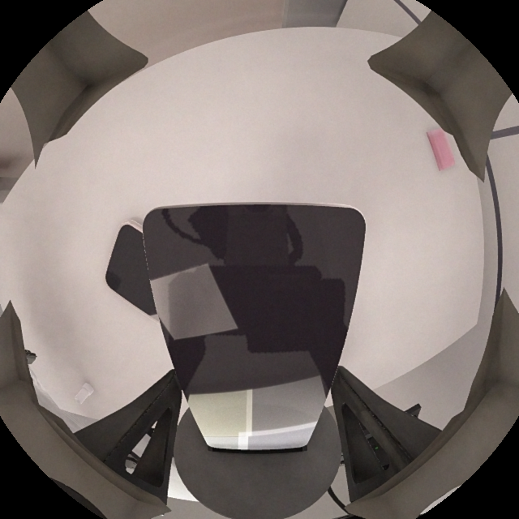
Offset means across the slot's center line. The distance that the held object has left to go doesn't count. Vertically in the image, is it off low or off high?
High

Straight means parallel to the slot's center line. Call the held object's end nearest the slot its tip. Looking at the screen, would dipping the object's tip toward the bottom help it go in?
No
